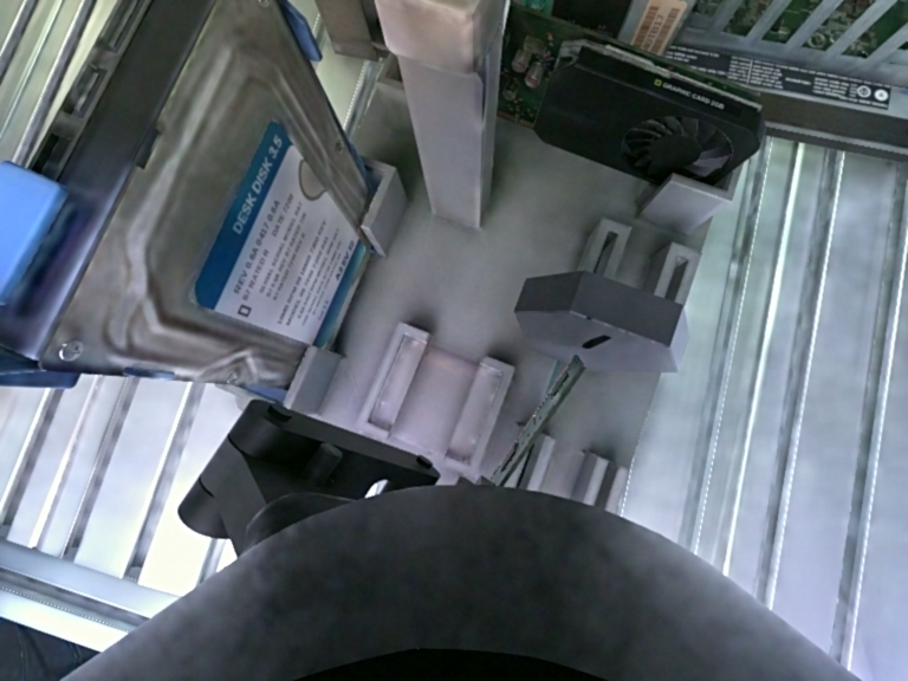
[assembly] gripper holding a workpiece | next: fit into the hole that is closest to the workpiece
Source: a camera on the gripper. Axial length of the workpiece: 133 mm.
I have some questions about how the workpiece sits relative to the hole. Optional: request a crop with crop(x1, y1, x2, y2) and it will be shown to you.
crop(360, 260, 690, 590)
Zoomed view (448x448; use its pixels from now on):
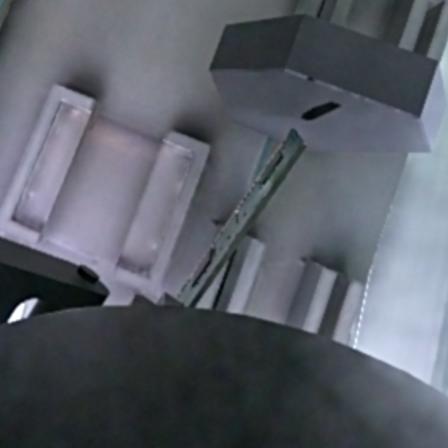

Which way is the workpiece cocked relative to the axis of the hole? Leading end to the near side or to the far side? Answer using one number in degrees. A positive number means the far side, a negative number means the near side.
-14

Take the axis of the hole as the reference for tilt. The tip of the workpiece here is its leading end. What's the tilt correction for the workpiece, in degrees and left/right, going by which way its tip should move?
15° left

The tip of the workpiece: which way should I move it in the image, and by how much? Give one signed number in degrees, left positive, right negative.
15°
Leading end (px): [298, 135]
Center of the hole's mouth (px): [317, 112]
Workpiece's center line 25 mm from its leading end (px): [248, 208]
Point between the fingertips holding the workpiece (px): [165, 342]
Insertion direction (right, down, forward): [0.36, -0.92, 0.12]
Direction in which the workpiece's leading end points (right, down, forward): [0.52, -0.84, -0.19]
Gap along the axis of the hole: 8.0 mm
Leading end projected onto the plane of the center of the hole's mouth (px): [308, 108]
